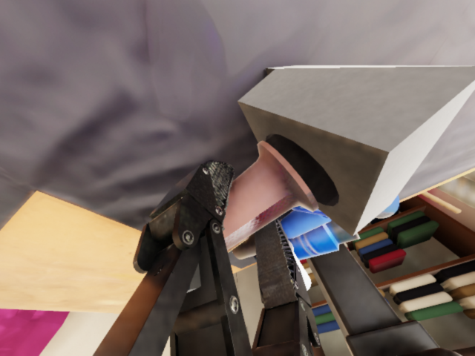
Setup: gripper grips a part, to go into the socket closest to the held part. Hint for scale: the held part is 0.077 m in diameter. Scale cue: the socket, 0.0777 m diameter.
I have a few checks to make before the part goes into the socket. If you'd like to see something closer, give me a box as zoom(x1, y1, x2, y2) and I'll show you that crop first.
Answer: zoom(220, 90, 400, 270)
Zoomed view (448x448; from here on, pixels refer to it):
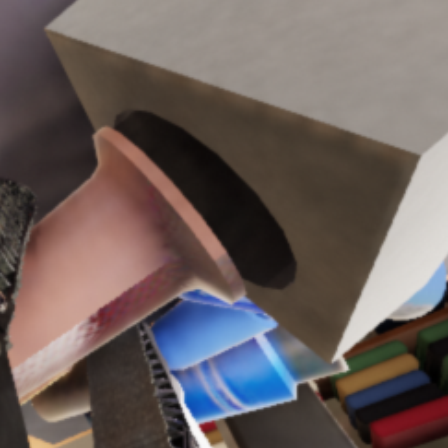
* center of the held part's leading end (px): [165, 210]
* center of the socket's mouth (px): [189, 201]
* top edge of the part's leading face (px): [101, 133]
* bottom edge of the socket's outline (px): [275, 289]
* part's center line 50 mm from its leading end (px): [60, 288]
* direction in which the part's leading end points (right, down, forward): [0.78, -0.61, -0.12]
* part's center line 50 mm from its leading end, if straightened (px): [63, 296]
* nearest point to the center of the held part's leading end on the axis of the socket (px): [176, 212]
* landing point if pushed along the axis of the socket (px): [177, 200]
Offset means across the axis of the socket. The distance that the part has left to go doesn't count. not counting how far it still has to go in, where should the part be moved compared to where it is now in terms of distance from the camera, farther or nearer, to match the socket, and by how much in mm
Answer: nearer, 8.4 mm
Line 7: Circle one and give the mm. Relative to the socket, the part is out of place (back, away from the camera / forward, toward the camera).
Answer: Back, away from the camera, 8.4 mm
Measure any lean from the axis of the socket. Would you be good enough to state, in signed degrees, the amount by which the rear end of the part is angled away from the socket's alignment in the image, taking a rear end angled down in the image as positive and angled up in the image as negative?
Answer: -4°
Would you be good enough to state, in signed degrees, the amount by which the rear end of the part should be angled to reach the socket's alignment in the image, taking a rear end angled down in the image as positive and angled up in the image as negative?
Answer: +4°
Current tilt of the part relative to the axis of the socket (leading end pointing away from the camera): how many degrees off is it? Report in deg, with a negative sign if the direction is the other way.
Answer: -6
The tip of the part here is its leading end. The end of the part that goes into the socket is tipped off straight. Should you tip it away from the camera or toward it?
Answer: away
